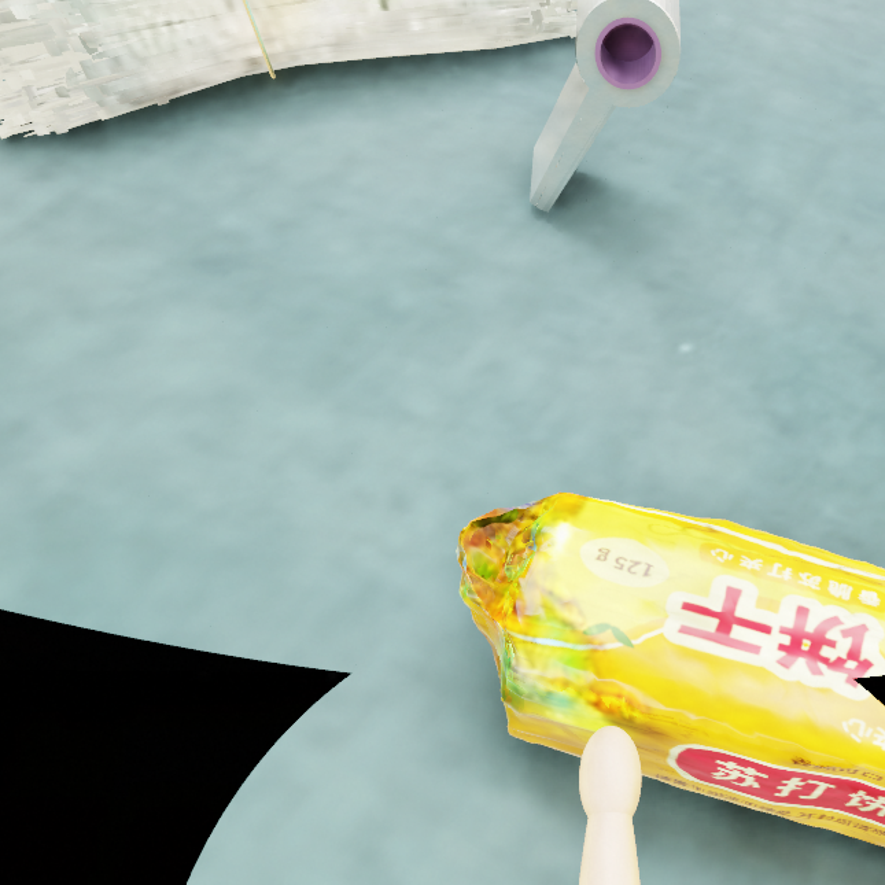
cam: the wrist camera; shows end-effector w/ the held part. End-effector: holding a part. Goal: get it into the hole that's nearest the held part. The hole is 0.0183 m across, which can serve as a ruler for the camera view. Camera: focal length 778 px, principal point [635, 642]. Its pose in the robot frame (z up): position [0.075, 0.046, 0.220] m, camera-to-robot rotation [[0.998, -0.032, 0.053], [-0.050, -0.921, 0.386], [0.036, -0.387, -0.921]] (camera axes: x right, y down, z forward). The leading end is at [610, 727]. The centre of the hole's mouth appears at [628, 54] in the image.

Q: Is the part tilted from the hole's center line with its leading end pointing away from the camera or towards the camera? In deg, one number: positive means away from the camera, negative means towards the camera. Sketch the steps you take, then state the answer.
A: If it were straight, the part would be seen about 73° from end-on
It's seen about 72° from end-on
Its rear end leans 73 - 72 = 1° towards the camera, so its leading end points away from the camera
Answer: +1
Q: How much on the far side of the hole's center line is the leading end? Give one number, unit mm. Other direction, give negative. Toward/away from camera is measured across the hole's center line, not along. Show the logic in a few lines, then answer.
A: Leading end at [610, 727], hole at [628, 54]
Gap along the axis ≈ 228.4 mm
Pushed straight in, it lands at [619, 68]
Its miss has a component of 13.7 px away from the camera
Scale that way ≈ 3.24 px/mm
Offset = 13.7 / 3.24 = 4.2 mm
Answer: +4.2
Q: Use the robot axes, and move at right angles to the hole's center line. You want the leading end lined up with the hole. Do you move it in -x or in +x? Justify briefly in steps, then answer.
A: Move right ≈ 2.8 mm, along [1.00, -0.05, 0.01]
Move away from the camera ≈ -4.2 mm, along [0.01, 0.00, -1.00]
x: 2.8 × 1.0 + -4.2 × 0.01 = 2.8 mm
Answer: +x
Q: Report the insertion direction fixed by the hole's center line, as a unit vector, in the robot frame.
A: [0.05, 1.00, 0.00]
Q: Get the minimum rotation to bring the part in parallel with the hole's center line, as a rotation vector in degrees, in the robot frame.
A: [2, 0, 0]
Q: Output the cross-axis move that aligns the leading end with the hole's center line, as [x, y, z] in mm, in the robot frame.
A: [2.7, -0.1, 4.3]
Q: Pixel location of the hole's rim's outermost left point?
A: [600, 54]
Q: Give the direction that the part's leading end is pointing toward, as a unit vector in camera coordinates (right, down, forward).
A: [-0.01, -0.91, 0.41]
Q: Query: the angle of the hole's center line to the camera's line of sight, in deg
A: 30
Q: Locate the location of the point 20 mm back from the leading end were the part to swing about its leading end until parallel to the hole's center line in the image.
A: [609, 818]
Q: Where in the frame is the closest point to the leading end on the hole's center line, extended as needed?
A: [623, 721]
